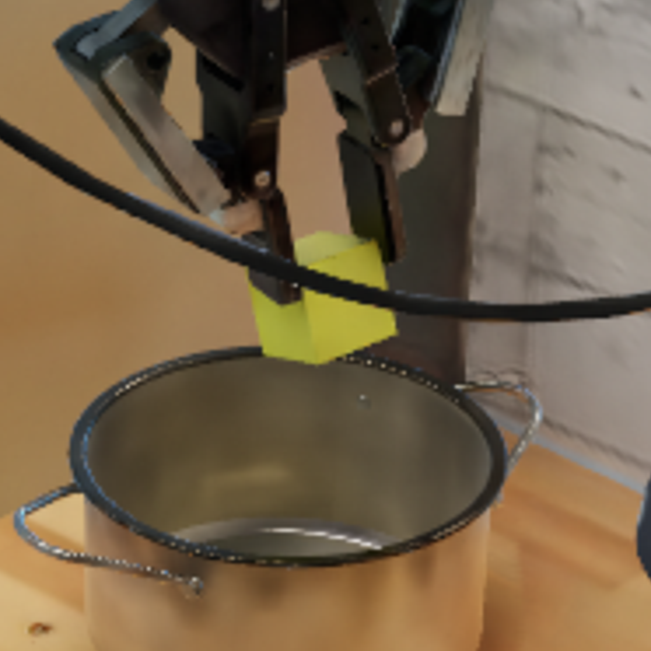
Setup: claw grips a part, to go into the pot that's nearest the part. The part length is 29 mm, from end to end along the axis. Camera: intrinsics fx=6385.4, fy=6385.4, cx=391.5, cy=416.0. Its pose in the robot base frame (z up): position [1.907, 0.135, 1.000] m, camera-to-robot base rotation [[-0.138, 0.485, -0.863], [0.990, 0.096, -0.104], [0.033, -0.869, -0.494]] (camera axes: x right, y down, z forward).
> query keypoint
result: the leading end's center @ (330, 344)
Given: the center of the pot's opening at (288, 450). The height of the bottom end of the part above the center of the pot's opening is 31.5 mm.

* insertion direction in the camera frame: [-0.03, 0.87, 0.49]
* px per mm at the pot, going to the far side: 1.7

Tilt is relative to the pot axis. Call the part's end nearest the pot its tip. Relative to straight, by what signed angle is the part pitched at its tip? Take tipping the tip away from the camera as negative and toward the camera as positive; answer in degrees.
+14°

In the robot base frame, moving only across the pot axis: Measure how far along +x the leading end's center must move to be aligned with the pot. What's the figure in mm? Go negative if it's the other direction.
9.3
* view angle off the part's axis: 75°

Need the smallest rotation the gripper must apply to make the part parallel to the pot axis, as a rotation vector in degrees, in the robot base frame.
[-15, 11, 0]
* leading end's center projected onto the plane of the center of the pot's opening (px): (327, 438)

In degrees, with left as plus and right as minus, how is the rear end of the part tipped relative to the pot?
+14°

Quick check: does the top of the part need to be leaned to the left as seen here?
No.
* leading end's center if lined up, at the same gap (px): (291, 356)

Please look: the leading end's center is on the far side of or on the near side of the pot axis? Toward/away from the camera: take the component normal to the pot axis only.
far side
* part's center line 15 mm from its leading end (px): (319, 296)

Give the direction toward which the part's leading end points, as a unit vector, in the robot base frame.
[0.19, 0.26, -0.94]

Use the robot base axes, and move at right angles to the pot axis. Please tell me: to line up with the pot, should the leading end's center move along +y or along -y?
-y
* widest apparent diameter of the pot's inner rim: 407 px
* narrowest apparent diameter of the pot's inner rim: 203 px
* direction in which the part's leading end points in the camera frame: [0.20, 0.94, 0.27]
